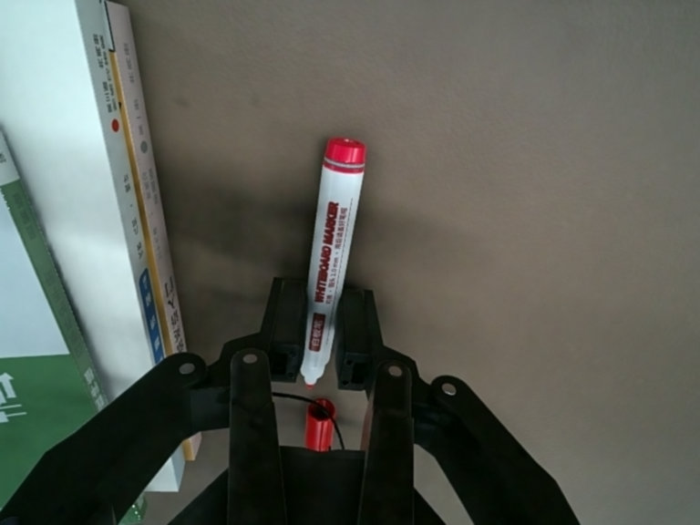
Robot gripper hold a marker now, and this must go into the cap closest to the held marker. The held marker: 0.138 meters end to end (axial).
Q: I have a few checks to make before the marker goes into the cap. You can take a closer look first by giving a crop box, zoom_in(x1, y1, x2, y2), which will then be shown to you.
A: zoom_in(270, 340, 370, 440)
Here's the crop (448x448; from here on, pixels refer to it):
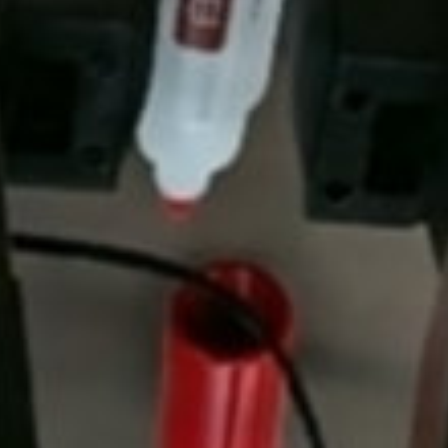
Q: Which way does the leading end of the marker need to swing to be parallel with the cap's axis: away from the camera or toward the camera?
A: toward
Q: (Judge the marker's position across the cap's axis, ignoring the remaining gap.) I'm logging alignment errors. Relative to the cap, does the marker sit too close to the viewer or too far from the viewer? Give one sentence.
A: It sits too far from the viewer.
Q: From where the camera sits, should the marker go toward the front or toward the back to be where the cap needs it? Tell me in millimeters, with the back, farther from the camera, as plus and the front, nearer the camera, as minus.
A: -2.3 mm
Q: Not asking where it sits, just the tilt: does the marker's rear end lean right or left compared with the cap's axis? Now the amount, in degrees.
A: 4° right
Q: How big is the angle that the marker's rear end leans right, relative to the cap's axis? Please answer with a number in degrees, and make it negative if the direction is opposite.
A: 4
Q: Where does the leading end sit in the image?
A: [176, 211]
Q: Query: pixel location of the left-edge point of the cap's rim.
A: [177, 307]
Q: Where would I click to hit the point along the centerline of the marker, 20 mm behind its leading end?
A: [194, 99]
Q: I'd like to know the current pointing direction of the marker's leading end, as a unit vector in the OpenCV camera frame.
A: [-0.16, 0.86, 0.49]
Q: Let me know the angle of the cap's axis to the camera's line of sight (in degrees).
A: 40
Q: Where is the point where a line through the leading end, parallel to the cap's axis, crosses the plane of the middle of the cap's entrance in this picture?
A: [171, 292]
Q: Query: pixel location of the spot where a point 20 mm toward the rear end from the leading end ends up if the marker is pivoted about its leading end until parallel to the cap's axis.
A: [184, 94]
